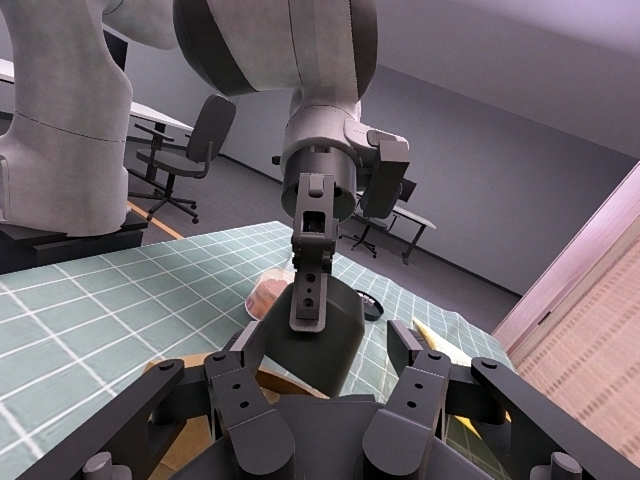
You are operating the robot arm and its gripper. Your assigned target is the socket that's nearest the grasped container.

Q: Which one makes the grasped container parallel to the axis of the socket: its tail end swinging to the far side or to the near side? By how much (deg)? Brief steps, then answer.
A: If it were straight, the grasped container would be seen about 82° from end-on
It's seen about 87° from end-on
Its tail end leans 87 - 82 = 5° to the far side, so its leading end points to the near side
So: near side, 5°
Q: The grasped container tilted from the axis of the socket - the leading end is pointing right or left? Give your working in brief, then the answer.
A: Leading end at (290, 368)
50 mm back along its center line: (325, 308)
If it were straight, that would be at (316, 302)
The difference has a component of 10.1 px right
At about 1.26 px/mm, that's 10.1 / 1.26 = 8.0 mm
Its tail end leans asin(8.0 / 50) = 9° that way, so its leading end points left
So: left
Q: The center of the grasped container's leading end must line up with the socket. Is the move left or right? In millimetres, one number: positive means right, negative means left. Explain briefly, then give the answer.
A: Leading end at (290, 368), socket at (282, 391)
Gap along the axis ≈ 15.2 mm
Pushed straight in, it lands at (281, 390)
Its miss has a component of 0.8 px left
Scale that way ≈ 1.43 px/mm
Offset = 0.8 / 1.43 = 0.6 mm
So: +0.6
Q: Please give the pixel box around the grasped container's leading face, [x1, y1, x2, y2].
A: [246, 338, 336, 401]
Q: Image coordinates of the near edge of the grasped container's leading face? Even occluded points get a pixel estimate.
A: (289, 372)
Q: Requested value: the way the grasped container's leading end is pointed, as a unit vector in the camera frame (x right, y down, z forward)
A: [-0.51, 0.76, -0.39]
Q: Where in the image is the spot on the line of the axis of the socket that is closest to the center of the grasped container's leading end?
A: (291, 368)
